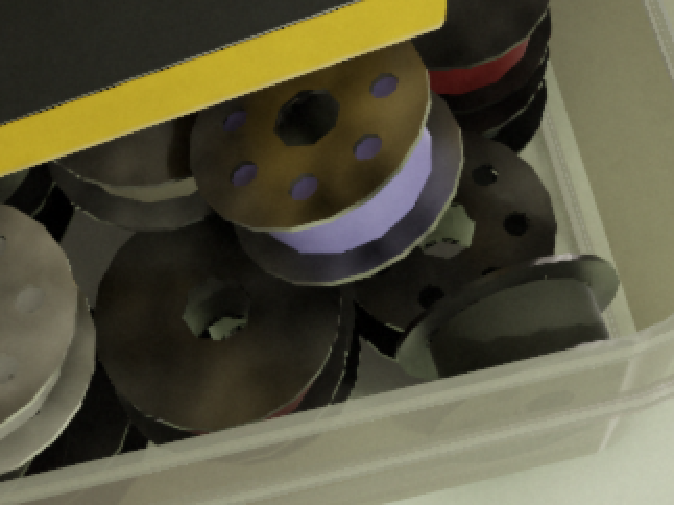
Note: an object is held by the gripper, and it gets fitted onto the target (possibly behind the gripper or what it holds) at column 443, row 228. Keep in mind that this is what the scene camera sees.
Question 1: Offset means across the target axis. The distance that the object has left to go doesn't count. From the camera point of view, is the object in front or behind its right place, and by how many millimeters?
In front, 1.4 mm
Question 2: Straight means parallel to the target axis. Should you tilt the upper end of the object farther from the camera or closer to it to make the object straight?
closer
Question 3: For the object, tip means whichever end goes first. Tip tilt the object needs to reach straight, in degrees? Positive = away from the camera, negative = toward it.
+9°
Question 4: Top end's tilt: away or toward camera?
away
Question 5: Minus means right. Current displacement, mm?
8.1 mm
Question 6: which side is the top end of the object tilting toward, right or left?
left
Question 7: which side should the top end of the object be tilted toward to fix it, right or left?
right
